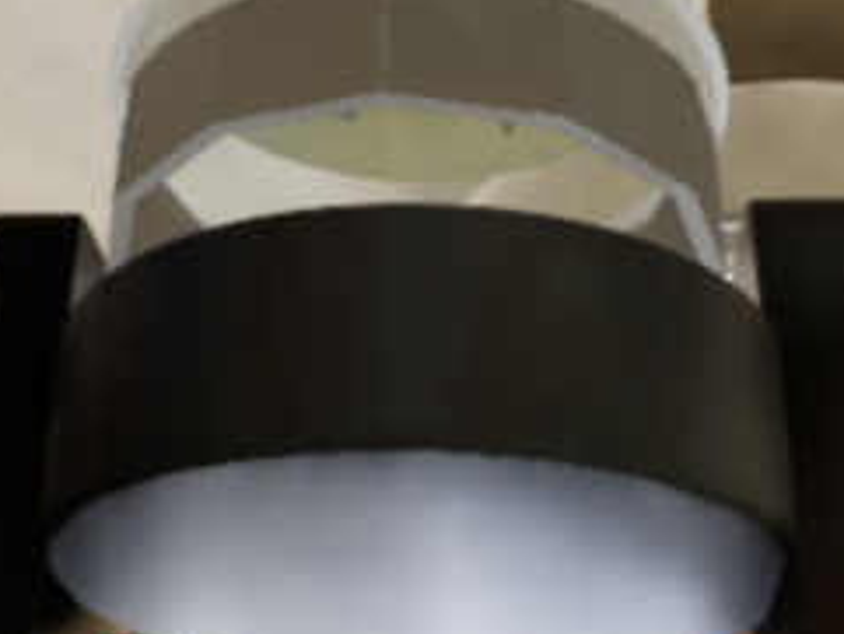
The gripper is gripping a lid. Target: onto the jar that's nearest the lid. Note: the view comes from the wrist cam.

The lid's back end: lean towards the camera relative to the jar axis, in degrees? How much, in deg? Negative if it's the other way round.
-4.3
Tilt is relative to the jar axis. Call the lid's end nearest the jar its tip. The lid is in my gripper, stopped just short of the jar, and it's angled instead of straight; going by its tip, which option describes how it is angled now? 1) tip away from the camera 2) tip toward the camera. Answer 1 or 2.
2
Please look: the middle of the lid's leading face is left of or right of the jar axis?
right
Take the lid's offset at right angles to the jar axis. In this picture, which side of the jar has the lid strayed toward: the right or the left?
It has strayed toward the right.
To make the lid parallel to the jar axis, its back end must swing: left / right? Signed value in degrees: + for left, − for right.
+1.0
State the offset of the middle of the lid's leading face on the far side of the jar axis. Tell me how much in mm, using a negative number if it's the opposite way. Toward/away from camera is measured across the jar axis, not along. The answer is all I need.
+1.8
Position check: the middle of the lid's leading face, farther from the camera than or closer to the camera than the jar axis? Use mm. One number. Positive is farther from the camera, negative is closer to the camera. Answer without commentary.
+1.8
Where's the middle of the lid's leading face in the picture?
[414, 377]
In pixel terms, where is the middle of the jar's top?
[407, 281]
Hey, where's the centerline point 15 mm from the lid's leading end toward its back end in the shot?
[411, 582]
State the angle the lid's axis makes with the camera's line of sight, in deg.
66.3 degrees
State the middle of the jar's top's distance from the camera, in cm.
12.6 cm
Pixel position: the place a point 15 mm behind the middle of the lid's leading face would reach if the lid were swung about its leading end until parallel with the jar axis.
[408, 576]
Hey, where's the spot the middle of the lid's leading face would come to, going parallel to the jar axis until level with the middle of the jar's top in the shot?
[416, 294]
